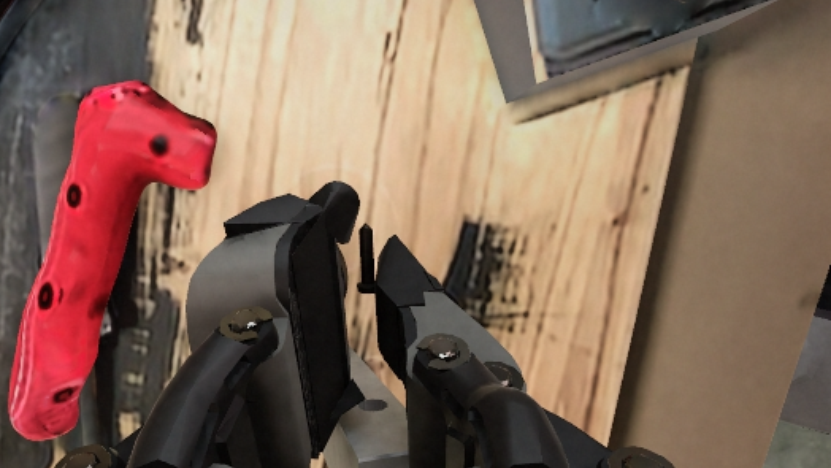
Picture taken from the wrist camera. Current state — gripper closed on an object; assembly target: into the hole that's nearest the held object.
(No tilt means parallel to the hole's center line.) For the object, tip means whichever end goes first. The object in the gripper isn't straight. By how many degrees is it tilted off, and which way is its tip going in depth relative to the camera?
9°, tip away from the camera
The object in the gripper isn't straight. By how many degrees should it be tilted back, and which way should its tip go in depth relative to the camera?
9°, tip toward the camera
